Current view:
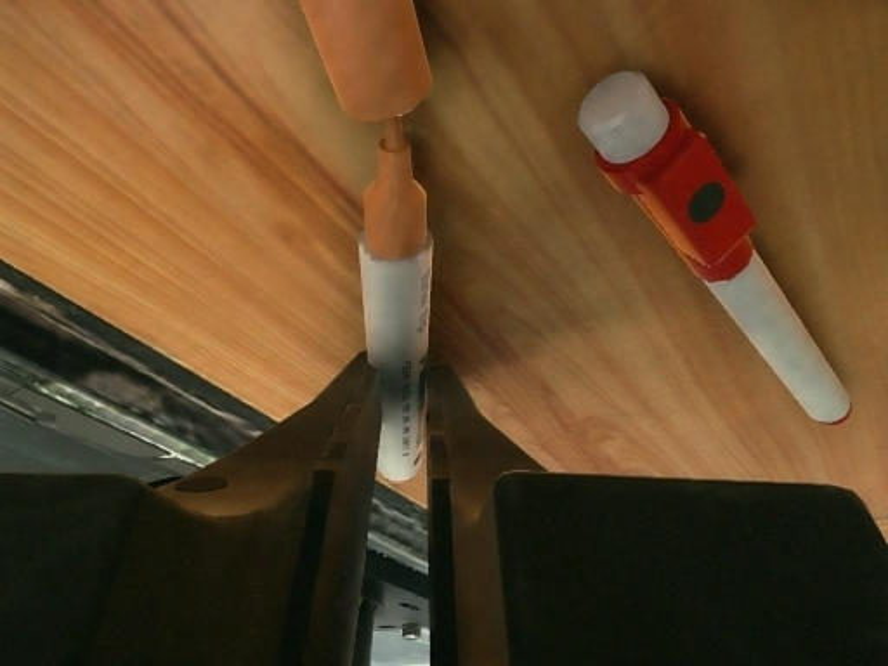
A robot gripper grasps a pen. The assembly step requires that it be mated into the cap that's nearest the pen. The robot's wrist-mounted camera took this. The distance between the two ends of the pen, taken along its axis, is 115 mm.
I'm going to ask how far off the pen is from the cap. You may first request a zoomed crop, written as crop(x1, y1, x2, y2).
crop(230, 0, 530, 300)
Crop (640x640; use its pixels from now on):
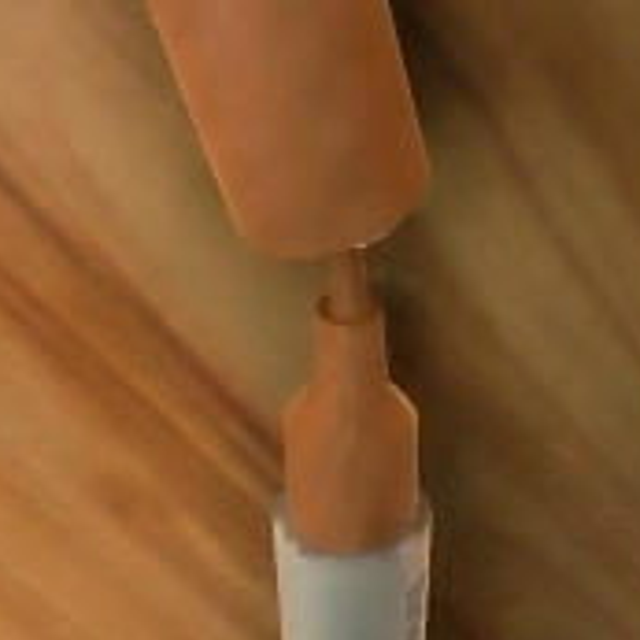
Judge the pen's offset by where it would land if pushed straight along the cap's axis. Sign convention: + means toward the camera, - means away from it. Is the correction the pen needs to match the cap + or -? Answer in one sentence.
The correction is +.
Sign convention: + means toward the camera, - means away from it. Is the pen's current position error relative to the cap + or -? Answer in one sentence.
The error is -.
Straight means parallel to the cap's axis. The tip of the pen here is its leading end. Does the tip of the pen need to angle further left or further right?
Further left
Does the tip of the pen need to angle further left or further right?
Further left
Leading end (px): [348, 244]
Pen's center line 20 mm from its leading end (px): [351, 469]
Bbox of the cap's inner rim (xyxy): [250, 148, 416, 255]
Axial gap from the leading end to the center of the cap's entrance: 4.7 mm
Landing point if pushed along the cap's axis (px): [328, 181]
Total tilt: 15 degrees
